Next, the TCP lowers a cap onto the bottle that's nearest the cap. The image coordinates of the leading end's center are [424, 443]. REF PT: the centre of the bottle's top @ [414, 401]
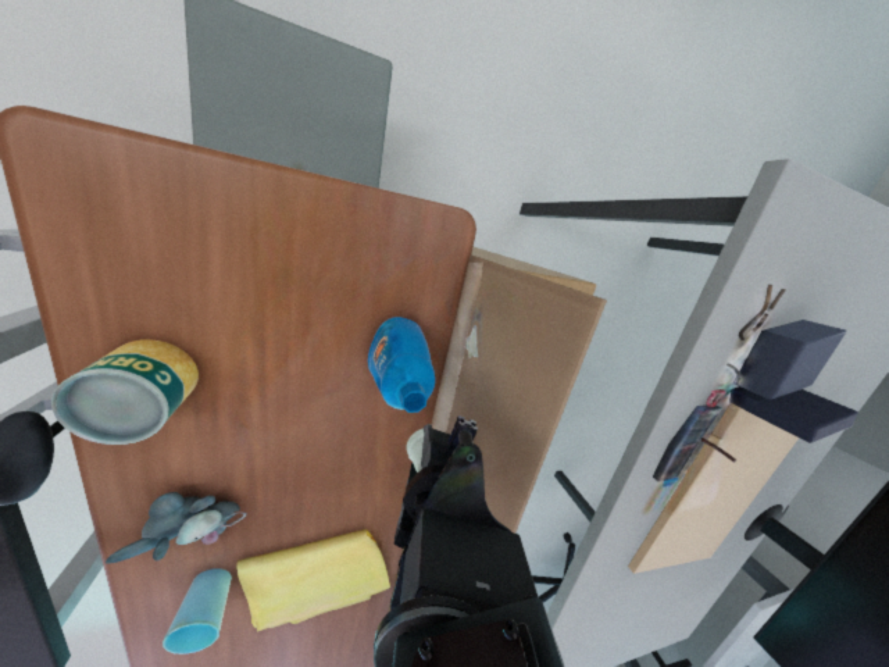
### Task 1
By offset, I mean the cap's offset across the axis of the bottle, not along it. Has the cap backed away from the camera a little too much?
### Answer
Yes
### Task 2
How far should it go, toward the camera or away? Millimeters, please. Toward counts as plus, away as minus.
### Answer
+13.4 mm
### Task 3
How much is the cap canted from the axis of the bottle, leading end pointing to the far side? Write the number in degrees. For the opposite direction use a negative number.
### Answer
4
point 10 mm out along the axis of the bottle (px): [417, 409]
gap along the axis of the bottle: 30.5 mm
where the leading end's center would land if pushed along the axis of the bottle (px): [415, 416]
